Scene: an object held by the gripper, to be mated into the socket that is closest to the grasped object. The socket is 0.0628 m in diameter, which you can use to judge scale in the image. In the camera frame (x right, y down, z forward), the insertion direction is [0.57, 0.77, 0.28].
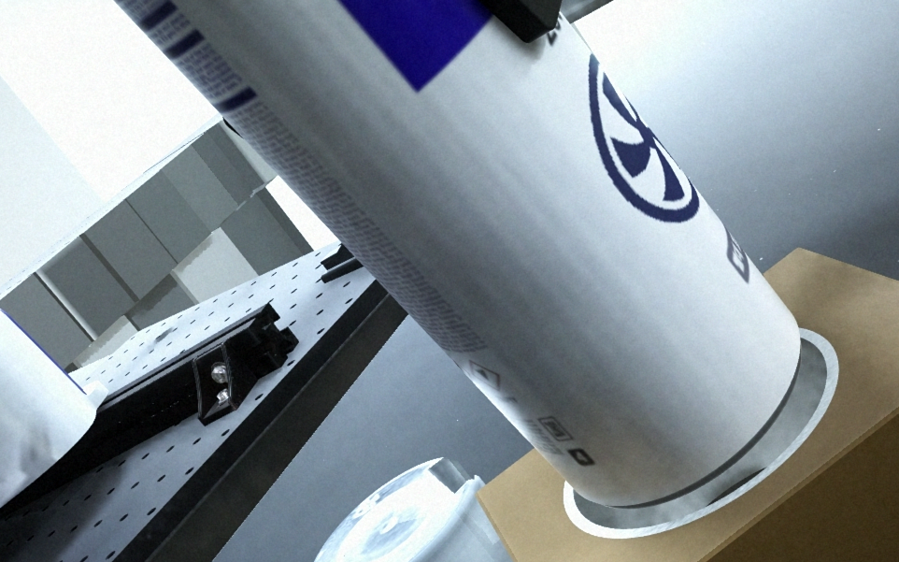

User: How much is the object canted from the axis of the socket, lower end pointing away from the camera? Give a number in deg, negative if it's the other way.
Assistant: 6

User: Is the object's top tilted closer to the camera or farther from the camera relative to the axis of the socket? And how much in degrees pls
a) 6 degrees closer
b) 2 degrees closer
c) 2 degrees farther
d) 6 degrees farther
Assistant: a

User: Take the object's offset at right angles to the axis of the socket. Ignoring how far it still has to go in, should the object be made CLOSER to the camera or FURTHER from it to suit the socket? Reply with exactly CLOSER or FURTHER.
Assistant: CLOSER

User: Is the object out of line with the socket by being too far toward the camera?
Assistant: No

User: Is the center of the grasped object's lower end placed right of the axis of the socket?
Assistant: Yes

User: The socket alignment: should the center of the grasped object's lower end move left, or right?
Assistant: Left

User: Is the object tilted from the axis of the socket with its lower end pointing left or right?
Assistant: Right

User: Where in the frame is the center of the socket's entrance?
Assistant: [693, 426]

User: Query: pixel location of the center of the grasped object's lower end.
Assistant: [682, 403]

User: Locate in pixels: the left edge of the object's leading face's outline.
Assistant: [578, 484]

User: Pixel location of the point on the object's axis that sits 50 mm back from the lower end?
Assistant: [545, 242]

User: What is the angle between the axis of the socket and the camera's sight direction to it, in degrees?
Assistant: 62 degrees

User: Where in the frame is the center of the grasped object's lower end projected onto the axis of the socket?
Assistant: [680, 407]

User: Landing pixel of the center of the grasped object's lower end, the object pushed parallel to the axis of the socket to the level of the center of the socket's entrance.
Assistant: [695, 422]
